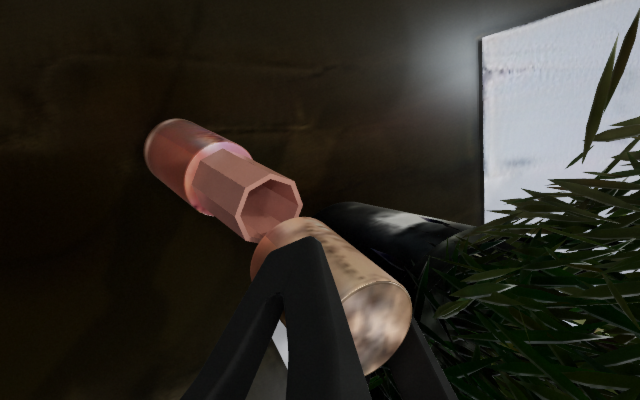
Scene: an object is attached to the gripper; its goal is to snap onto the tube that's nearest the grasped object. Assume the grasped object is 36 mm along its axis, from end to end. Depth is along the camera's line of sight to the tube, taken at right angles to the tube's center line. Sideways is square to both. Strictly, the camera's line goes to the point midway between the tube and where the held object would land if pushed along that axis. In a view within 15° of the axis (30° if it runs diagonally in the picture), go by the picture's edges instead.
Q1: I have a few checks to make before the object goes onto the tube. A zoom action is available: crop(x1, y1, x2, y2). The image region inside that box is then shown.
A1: crop(200, 90, 460, 350)
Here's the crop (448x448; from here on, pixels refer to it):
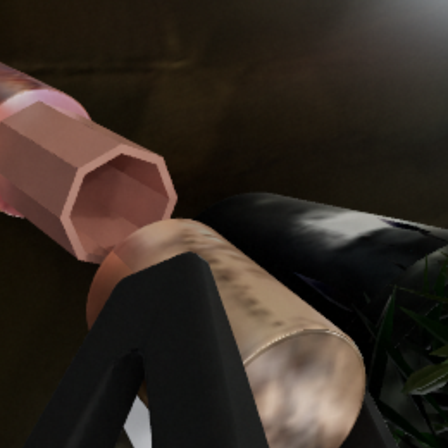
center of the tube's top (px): [121, 207]
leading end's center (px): [160, 292]
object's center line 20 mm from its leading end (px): [225, 355]
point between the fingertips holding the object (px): [233, 309]
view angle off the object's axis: 40 degrees
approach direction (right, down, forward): [-0.55, -0.29, 0.79]
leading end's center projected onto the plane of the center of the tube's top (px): [139, 276]
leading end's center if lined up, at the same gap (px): [142, 220]
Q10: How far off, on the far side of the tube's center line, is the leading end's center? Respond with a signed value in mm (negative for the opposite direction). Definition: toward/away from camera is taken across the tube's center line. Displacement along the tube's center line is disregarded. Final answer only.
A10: 11
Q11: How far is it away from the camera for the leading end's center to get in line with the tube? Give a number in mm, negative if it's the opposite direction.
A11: -11
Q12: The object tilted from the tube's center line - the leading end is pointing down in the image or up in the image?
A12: up
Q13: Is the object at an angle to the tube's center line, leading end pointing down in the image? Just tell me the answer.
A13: no
